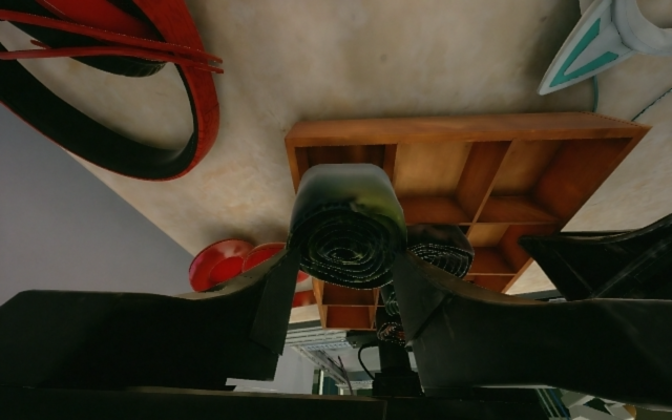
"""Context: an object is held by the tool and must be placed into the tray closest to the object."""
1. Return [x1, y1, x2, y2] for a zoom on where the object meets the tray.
[210, 80, 450, 320]
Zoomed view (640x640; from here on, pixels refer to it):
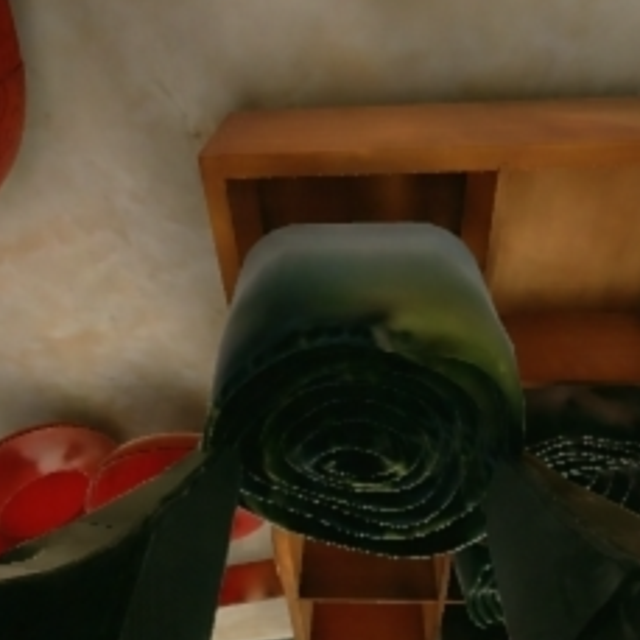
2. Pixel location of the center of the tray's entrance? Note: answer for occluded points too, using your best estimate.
[361, 292]
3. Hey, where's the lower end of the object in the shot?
[358, 327]
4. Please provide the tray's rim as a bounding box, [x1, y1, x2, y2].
[223, 169, 500, 383]
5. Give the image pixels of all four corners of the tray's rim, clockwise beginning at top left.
[223, 178], [500, 169], [469, 381], [259, 383]
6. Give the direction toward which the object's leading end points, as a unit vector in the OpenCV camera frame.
[0.04, -0.61, 0.79]
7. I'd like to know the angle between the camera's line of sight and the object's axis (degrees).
36
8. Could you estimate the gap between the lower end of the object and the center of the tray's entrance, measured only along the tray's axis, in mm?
4.4
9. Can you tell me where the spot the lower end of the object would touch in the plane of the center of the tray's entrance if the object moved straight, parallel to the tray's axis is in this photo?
[358, 319]
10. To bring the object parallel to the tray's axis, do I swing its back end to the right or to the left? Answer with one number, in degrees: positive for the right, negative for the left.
0
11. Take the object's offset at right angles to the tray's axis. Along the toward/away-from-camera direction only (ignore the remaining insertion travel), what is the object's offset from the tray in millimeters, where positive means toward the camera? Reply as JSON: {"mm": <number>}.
{"mm": -11.3}
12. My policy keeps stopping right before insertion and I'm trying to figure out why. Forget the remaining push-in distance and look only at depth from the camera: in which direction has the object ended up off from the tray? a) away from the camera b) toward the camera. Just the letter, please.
a
